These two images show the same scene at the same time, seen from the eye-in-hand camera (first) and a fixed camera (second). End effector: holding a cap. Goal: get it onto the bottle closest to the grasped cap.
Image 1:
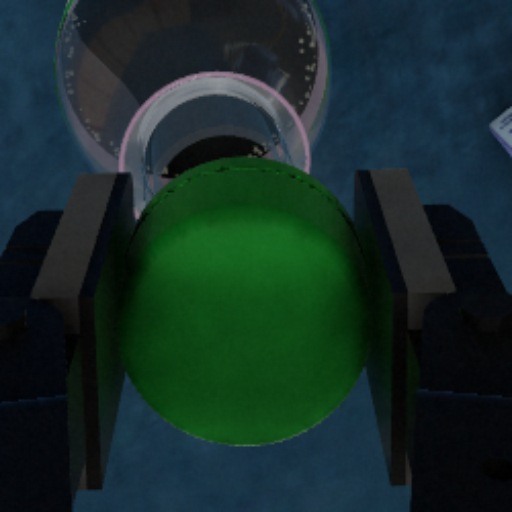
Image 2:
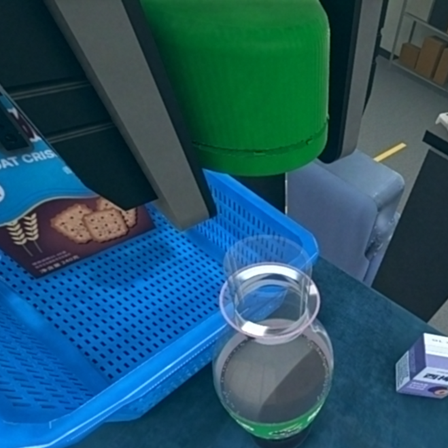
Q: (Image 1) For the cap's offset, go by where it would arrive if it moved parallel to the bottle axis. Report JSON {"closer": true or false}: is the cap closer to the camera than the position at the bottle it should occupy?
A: {"closer": true}
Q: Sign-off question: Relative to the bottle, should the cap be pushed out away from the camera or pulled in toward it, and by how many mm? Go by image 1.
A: Out away from the camera, 4 mm
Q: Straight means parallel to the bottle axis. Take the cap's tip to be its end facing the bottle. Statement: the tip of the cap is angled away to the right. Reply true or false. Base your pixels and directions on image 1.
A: true
